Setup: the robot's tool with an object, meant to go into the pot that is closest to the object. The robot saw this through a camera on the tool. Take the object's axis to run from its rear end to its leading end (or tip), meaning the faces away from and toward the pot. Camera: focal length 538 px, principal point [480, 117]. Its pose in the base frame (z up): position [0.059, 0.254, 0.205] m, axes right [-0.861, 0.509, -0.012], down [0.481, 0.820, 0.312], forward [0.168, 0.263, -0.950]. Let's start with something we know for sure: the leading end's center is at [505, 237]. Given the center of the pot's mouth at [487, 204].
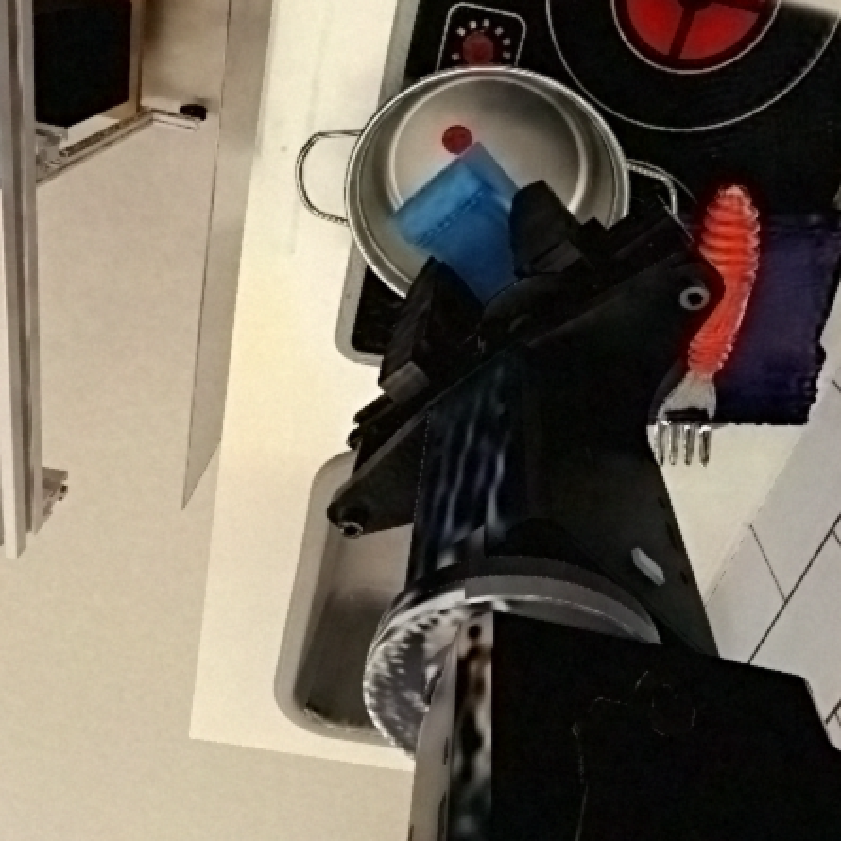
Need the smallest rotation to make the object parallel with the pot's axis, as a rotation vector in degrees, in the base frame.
[-13, -2, 0]
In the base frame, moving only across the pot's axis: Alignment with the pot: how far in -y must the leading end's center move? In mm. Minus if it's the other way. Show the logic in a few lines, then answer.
Move right ≈ -6.0 mm, along [-0.88, 0.47, 0.00]
Move away from the camera ≈ -6.1 mm, along [0.47, 0.88, 0.00]
y: -6.0 × 0.47 + -6.1 × 0.88 = -8.2 mm
Answer: +8.2
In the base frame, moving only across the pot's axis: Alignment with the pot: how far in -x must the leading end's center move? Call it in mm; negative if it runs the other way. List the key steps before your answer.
Move right ≈ -6.0 mm, along [-0.88, 0.47, 0.00]
Move away from the camera ≈ -6.1 mm, along [0.47, 0.88, 0.00]
x: -6.0 × -0.88 + -6.1 × 0.47 = 2.4 mm
Answer: -2.4
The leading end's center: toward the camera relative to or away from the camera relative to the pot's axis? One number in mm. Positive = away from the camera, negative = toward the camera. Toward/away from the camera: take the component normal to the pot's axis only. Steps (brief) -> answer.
Leading end at [505, 237], pot at [487, 204]
Gap along the axis ≈ 12.4 mm
Pushed straight in, it lands at [504, 219]
Its miss has a component of 15.5 px away from the camera
Scale that way ≈ 2.55 px/mm
Offset = 15.5 / 2.55 = 6.1 mm
Answer: +6.1
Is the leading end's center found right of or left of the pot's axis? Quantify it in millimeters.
right, 6.0 mm
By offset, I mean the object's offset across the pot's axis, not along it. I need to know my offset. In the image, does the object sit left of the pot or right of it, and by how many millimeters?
Right of it, 6.0 mm
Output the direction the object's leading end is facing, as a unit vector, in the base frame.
[-0.04, 0.23, -0.97]
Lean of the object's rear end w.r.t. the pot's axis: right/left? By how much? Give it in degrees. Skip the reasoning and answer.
left, 8°
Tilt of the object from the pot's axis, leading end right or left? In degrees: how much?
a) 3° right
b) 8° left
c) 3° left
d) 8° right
d
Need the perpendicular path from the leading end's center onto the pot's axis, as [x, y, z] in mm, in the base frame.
[2.4, -8.2, 0.0]
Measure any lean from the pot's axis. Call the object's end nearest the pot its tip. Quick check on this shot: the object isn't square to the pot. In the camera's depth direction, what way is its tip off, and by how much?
Away from the camera, 11°
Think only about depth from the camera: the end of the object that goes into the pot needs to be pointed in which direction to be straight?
Toward the camera
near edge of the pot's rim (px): [481, 71]
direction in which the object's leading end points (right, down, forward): [0.16, -0.14, 0.98]
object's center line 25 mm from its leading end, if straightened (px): [508, 283]
